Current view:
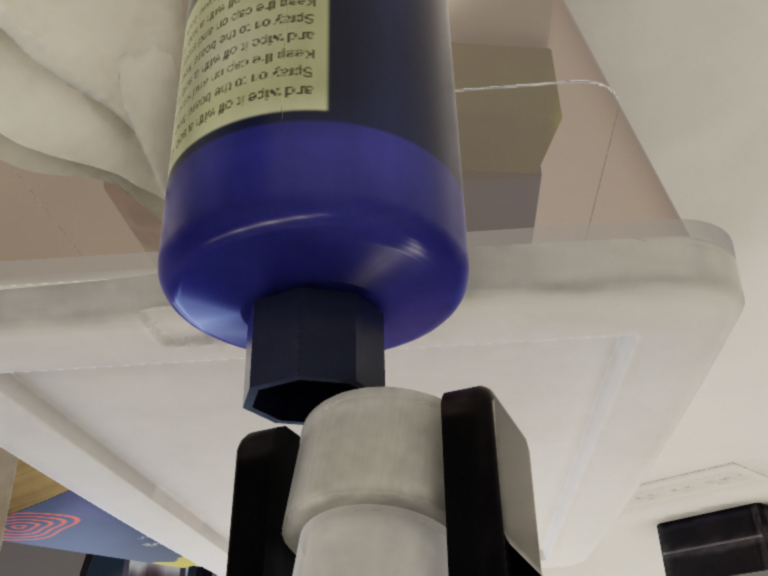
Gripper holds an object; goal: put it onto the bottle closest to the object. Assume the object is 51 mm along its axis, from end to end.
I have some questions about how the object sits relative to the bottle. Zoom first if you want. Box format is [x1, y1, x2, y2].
[110, 106, 580, 576]
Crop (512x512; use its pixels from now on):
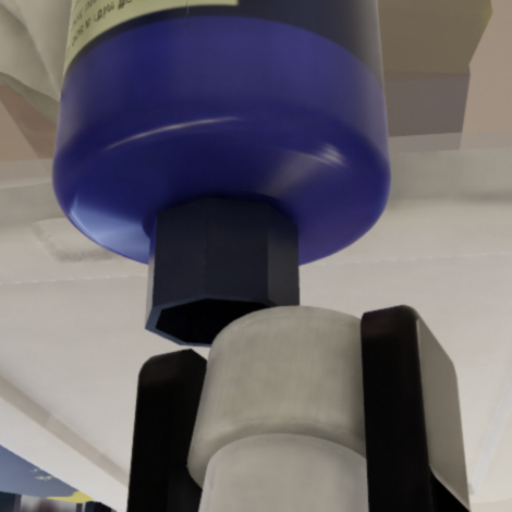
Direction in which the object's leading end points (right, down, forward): [0.10, -0.67, 0.73]
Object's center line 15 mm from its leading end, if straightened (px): [311, 483]

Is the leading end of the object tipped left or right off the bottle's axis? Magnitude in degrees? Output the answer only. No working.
Right, 8°

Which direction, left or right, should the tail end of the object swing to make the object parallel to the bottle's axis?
Right
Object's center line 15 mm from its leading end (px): [296, 468]
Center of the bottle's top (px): [221, 323]
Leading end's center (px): [308, 371]
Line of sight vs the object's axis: 54°

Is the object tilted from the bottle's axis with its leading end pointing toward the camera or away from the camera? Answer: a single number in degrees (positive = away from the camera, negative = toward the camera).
19

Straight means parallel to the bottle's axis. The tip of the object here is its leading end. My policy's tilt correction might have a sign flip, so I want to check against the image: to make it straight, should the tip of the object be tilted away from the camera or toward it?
The tip should be tilted toward the camera.
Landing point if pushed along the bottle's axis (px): [306, 322]
